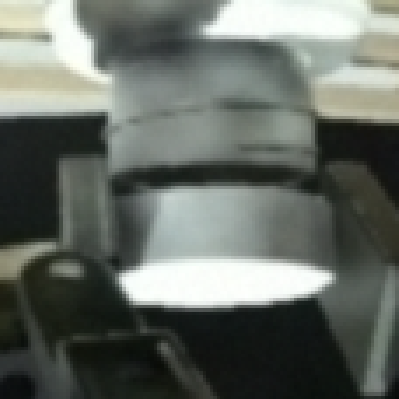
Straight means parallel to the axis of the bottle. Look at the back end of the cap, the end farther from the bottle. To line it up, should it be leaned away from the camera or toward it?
Away
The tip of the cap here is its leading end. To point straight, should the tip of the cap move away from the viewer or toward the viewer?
toward
